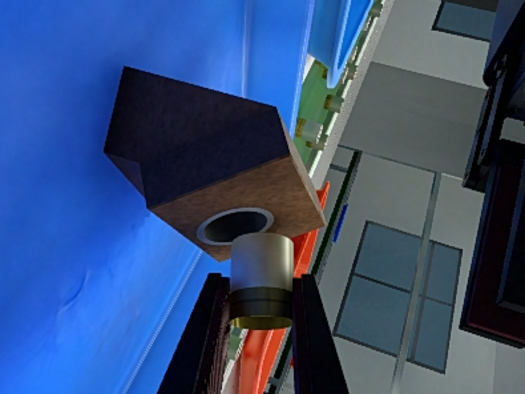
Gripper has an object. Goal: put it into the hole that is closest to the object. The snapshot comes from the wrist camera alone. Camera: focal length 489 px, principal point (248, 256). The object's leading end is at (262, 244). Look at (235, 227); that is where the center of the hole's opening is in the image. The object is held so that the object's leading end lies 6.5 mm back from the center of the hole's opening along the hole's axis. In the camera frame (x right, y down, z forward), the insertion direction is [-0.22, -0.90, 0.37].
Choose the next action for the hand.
Swing the object's back end 13.2 deg right, pivoting on its leading end. Move the object 8.2 mm left and 6.0 mm closer to the camera. Then push it straight in.

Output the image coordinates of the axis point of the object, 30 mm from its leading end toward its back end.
(262, 323)

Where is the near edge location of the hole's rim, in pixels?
(231, 213)

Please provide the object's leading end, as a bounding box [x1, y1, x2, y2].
[231, 231, 293, 255]

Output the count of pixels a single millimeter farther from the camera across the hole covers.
1.2

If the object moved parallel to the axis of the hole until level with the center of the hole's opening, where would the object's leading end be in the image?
(258, 228)

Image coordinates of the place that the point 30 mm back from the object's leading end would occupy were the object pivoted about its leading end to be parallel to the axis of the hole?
(281, 320)
